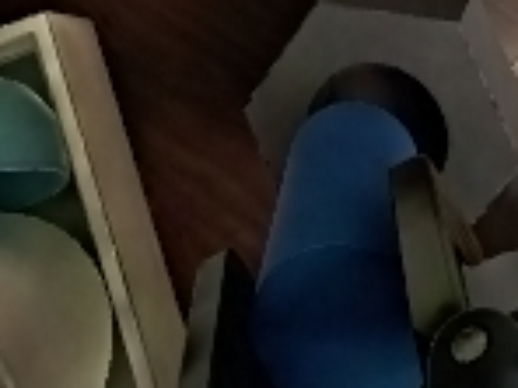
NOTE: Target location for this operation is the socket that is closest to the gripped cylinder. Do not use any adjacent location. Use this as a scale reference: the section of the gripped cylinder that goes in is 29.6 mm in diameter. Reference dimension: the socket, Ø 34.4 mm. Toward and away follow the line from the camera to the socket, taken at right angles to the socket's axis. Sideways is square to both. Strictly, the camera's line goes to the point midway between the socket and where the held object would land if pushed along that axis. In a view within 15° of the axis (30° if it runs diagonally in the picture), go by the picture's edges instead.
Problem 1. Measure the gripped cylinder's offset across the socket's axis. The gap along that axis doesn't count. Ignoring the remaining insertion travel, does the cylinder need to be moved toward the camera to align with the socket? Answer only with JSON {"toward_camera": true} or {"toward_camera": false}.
{"toward_camera": true}
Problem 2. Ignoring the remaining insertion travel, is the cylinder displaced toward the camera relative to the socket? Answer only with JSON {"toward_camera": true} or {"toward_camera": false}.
{"toward_camera": false}
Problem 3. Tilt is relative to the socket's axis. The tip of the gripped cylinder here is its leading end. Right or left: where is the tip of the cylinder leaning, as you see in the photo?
left
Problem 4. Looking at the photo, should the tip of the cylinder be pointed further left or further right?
It should be pointed further right.
